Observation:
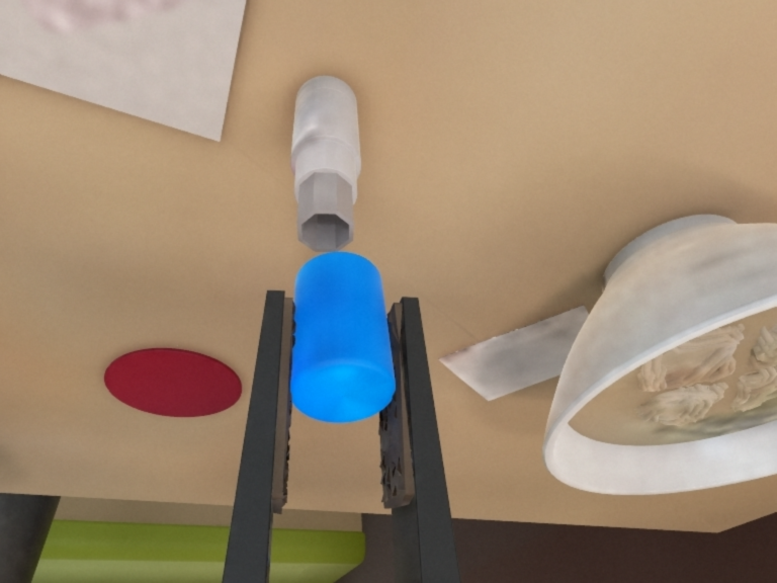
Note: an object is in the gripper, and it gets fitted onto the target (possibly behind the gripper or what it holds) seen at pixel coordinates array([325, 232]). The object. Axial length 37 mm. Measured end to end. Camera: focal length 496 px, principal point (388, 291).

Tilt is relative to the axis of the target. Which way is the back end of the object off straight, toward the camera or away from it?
Toward the camera, by 6°.

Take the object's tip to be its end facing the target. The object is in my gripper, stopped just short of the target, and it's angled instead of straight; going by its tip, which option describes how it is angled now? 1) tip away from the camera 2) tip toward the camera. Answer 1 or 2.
1

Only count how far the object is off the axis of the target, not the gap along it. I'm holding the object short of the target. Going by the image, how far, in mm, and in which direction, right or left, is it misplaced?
3.8 mm, right

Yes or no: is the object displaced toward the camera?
Yes

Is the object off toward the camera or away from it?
toward
